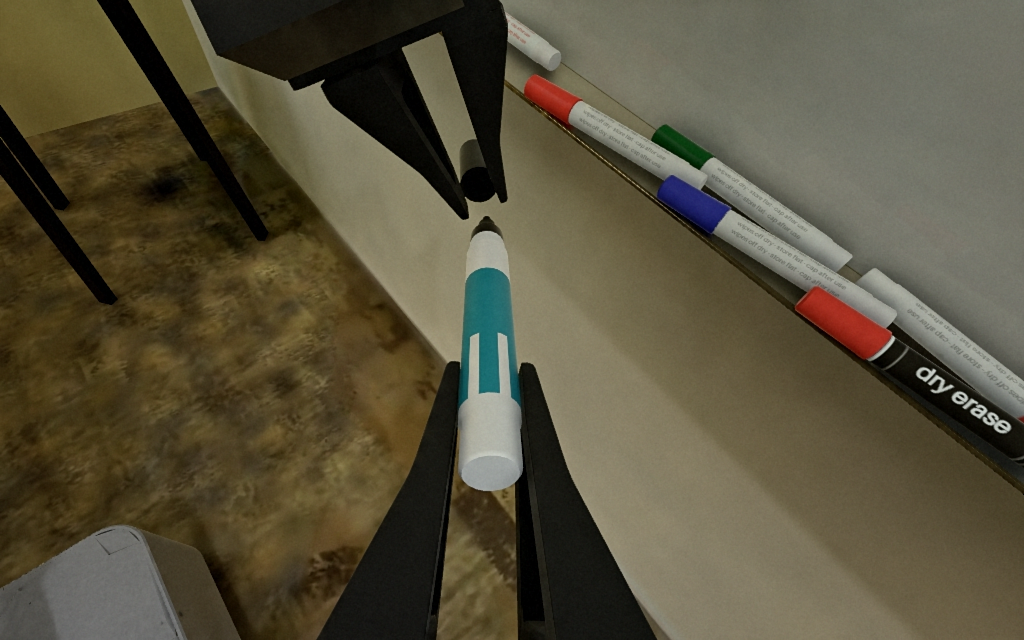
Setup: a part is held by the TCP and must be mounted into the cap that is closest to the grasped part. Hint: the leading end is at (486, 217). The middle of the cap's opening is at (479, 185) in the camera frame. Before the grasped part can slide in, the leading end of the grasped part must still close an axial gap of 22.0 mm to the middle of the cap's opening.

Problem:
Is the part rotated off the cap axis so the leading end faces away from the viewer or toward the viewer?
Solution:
Away
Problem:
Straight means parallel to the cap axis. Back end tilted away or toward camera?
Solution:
toward
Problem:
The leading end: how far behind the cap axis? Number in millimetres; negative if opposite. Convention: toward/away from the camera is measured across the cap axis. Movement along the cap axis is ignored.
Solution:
5.7
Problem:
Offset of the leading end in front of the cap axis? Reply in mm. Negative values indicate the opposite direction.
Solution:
-5.7
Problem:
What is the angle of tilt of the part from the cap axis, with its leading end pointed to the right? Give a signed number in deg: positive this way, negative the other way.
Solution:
4
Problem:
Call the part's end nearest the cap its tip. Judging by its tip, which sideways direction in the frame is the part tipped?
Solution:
Right
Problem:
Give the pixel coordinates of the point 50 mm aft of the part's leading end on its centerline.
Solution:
(487, 277)
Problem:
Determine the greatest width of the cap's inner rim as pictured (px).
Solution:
31 px
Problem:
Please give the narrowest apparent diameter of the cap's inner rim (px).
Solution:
29 px
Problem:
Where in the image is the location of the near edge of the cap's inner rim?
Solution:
(476, 170)
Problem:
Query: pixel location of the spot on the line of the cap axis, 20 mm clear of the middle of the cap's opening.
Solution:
(482, 204)
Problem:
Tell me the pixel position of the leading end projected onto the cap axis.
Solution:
(482, 206)
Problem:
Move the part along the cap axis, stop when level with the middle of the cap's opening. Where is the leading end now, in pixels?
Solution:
(482, 195)
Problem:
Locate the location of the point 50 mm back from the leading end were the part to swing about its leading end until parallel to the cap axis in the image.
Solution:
(497, 284)
